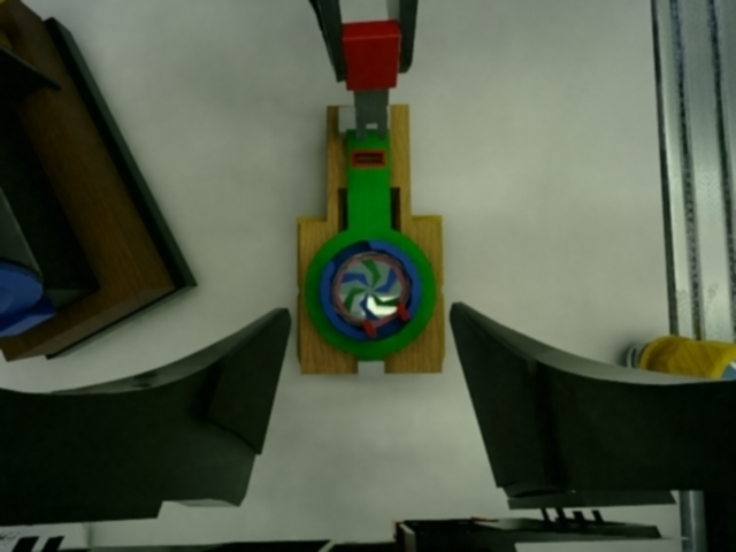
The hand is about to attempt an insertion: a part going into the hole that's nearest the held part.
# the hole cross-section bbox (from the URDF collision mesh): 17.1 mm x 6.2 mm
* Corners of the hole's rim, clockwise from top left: (354,154), (381,153), (381,163), (355,163)
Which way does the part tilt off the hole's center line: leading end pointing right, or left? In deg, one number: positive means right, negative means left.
1
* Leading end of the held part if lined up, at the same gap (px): (367,131)
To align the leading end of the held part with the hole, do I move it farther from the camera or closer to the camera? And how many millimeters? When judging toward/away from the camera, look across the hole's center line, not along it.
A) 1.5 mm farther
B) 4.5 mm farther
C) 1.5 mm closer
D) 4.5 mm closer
B
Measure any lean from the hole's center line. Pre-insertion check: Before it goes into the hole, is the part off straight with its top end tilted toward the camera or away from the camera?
Its top end is tilted 17° away from the camera.
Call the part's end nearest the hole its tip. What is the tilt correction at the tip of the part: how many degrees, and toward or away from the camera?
17° away from the camera
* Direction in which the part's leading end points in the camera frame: [0.02, 0.34, 0.94]
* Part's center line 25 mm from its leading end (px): (371,96)
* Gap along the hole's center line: 31.5 mm
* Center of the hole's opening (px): (368,158)
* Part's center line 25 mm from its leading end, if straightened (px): (371,110)
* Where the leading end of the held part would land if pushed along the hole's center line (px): (371,165)
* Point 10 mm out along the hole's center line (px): (368,151)
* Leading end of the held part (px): (371,139)
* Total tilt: 17°
